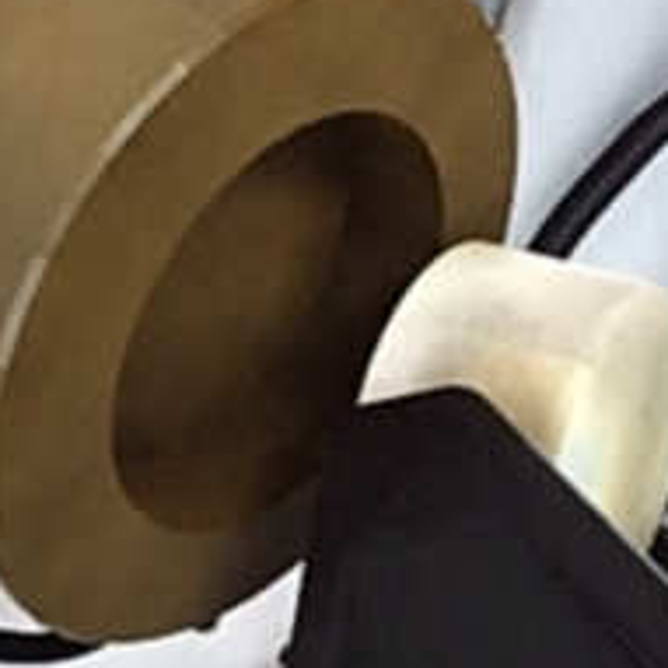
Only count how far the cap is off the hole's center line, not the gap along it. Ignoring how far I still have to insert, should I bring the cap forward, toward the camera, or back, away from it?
I should bring it forward.
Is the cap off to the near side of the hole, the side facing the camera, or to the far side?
far
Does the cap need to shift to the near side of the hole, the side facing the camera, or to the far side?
near
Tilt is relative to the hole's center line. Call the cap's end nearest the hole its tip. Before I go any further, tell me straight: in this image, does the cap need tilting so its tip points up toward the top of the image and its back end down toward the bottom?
Yes
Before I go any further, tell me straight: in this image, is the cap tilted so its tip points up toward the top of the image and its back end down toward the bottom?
No
